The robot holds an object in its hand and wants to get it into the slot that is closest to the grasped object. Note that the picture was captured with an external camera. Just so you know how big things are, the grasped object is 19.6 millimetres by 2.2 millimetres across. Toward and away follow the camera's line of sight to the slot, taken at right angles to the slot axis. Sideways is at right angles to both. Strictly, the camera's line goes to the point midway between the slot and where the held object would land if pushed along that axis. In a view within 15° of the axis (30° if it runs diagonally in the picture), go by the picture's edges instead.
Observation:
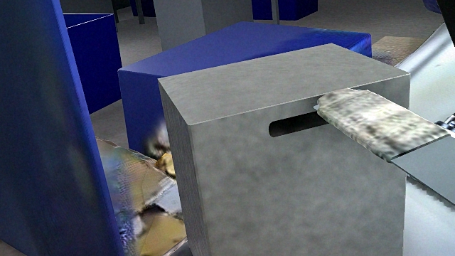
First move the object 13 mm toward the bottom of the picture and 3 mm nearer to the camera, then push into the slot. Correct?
No. Twist the object 7.6° clockwise, as seen from its rear end. Then make that move, and guide it straight in.
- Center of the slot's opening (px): x=301, y=122
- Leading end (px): x=331, y=94
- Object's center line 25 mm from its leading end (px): x=376, y=121
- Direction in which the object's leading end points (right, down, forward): [-0.31, -0.36, 0.88]
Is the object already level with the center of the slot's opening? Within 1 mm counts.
Yes
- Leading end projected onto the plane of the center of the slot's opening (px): x=330, y=94
